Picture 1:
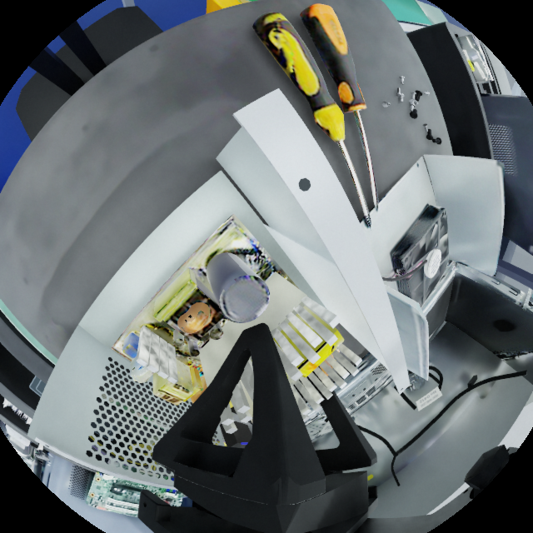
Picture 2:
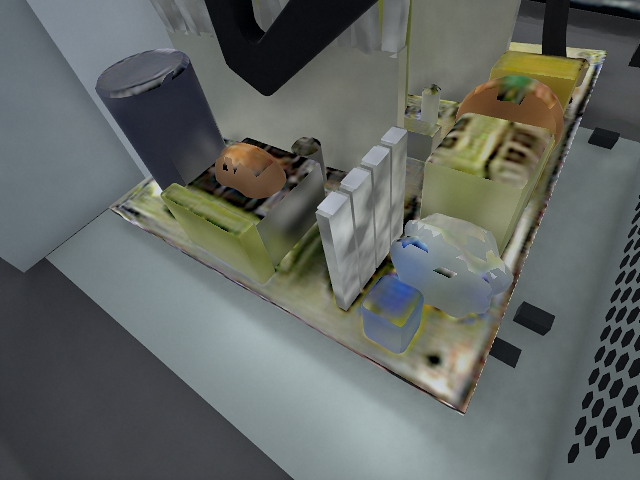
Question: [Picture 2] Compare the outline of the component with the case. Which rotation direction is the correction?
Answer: Clockwise
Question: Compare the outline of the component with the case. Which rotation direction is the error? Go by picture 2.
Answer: Counterclockwise
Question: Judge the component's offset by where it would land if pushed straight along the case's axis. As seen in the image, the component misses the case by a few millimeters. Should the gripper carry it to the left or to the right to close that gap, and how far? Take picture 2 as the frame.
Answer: To the left, 6.2 mm
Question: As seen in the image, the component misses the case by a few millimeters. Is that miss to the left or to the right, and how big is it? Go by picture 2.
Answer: To the right, 6.2 mm
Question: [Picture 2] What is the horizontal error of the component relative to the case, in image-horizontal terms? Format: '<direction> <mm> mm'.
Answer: right 6.2 mm
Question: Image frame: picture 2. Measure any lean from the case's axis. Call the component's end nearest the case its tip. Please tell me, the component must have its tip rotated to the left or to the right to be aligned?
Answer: To the left.
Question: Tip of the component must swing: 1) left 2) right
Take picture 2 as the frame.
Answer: 1
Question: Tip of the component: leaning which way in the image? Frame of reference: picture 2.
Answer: Right
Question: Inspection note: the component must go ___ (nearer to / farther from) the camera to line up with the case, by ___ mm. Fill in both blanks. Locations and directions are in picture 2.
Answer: Nearer to, 22.4 mm
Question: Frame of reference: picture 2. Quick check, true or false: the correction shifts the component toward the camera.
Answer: True
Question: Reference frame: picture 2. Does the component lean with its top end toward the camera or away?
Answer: away
